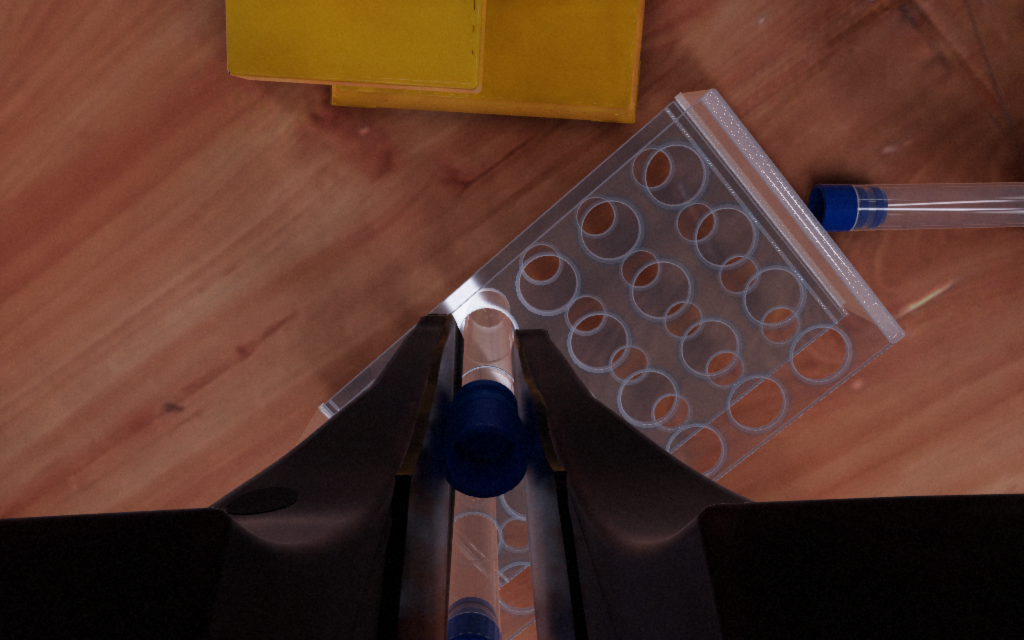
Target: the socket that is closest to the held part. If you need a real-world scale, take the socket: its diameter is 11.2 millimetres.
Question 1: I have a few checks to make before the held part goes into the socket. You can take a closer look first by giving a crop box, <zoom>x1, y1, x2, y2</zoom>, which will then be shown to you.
<zoom>380, 330, 560, 510</zoom>
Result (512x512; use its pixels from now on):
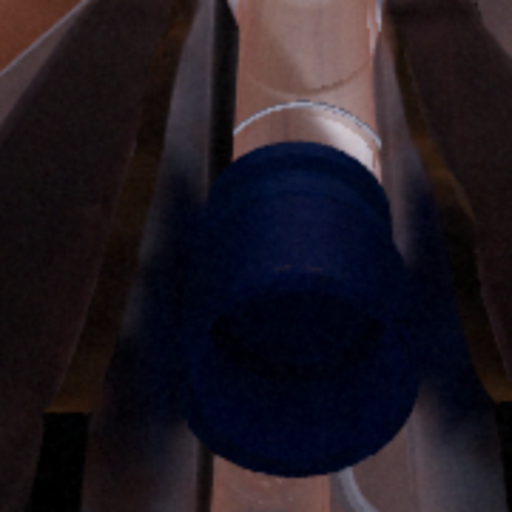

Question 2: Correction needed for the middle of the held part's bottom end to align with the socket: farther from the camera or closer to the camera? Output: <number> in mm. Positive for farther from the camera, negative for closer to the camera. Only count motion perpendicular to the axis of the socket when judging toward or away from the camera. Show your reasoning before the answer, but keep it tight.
Leading end at (296, 209), socket at (302, 192)
Gap along the axis ≈ 11.6 mm
Pushed straight in, it lands at (299, 146)
Its miss has a component of 46.1 px closer to the camera
Scale that way ≈ 14.99 px/mm
Offset = 46.1 / 14.99 = 3.1 mm
Final answer: +3.1

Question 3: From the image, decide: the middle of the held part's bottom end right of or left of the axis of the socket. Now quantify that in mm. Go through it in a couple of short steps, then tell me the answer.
Leading end at (296, 209), socket at (302, 192)
Gap along the axis ≈ 11.6 mm
Pushed straight in, it lands at (299, 146)
Its miss has a component of 4.8 px left
Scale that way ≈ 15.81 px/mm
Offset = 4.8 / 15.81 = 0.3 mm
Final answer: Left, 0.3 mm

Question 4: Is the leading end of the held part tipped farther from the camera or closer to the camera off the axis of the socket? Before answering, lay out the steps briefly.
Leading end at (296, 209)
10 mm back along its center line: (296, 306)
If it were straight, that would be at (293, 273)
The difference has a component of 34.4 px farther from the camera
At about 17.25 px/mm, that's 34.4 / 17.25 = 2.0 mm
Its back end leans asin(2.0 / 10) = 12° that way, so its leading end points closer to the camera
Final answer: Closer
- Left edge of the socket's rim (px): (212, 188)
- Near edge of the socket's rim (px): (306, 106)
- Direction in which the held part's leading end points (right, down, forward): [-0.03, -0.43, 0.90]
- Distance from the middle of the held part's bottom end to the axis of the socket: 3.1 mm
